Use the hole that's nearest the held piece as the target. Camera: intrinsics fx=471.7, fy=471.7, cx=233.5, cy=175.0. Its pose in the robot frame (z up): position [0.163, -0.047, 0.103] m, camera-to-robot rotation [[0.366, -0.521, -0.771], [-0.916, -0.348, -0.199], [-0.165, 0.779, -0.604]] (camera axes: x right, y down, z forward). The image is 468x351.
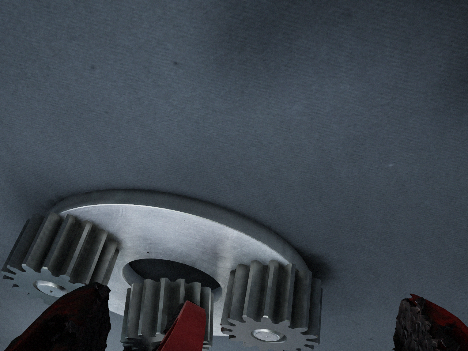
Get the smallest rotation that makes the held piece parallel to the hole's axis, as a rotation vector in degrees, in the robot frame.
[-10, 1, 0]
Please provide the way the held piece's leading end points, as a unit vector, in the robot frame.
[0.02, 0.18, -0.98]
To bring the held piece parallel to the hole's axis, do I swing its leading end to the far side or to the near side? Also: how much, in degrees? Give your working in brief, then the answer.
If it were straight, the held piece would be seen about 68° from end-on
It's seen about 71° from end-on
Its tail end leans 71 - 68 = 3° to the far side, so its leading end points to the near side
Final answer: 3 deg to the far side
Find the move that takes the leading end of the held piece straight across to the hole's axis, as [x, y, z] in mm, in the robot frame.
[-0.5, 0.4, 0.0]
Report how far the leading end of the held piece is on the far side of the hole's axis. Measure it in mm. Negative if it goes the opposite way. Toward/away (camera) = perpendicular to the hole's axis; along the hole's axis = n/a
-0.4
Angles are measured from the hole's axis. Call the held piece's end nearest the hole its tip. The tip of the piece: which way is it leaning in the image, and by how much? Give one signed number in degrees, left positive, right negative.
10°
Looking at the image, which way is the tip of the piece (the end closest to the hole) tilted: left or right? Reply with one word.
left
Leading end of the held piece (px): [170, 292]
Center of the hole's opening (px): [172, 284]
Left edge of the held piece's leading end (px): [127, 289]
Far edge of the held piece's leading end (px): [167, 305]
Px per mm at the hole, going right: 2.0
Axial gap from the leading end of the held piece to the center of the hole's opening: 4.6 mm
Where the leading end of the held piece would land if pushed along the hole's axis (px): [173, 283]
